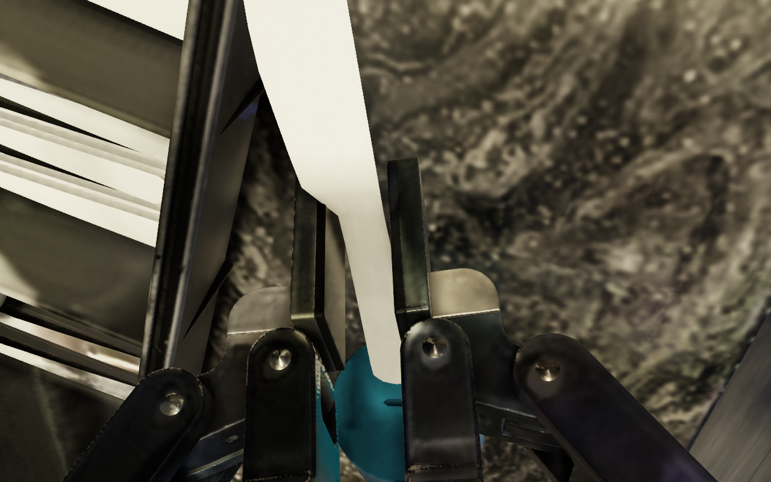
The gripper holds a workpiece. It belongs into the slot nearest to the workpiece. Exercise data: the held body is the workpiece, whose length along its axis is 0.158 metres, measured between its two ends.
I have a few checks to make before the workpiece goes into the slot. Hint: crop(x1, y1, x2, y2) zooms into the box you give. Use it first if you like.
crop(360, 330, 490, 460)
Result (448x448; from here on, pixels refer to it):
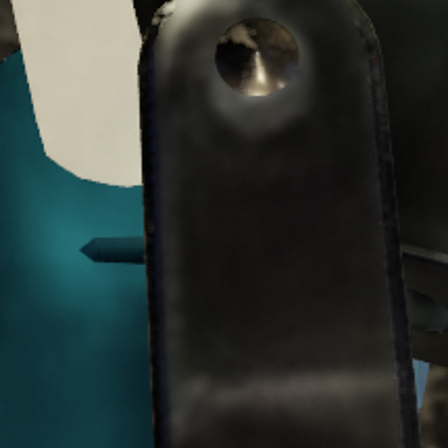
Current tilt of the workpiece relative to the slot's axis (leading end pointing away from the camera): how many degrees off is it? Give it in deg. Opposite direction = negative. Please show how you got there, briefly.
If it were straight, the workpiece would be seen about 20° from end-on
It's seen about 26° from end-on
Its back end leans 26 - 20 = 6° away from the camera, so its leading end points toward the camera
Final answer: -6
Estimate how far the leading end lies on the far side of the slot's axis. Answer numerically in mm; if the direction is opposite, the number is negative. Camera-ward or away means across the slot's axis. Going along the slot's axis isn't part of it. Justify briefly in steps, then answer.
Leading end at [129, 178], slot at [155, 250]
Gap along the axis ≈ 18.6 mm
Pushed straight in, it lands at [155, 246]
Its miss has a component of 4.1 px away from the camera
Scale that way ≈ 10.88 px/mm
Offset = 4.1 / 10.88 = 0.4 mm
Final answer: 0.4
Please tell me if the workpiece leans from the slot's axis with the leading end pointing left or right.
Left
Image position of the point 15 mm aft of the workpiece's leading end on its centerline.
[107, 96]
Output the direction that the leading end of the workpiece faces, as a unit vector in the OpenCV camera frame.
[0.13, 0.58, 0.81]
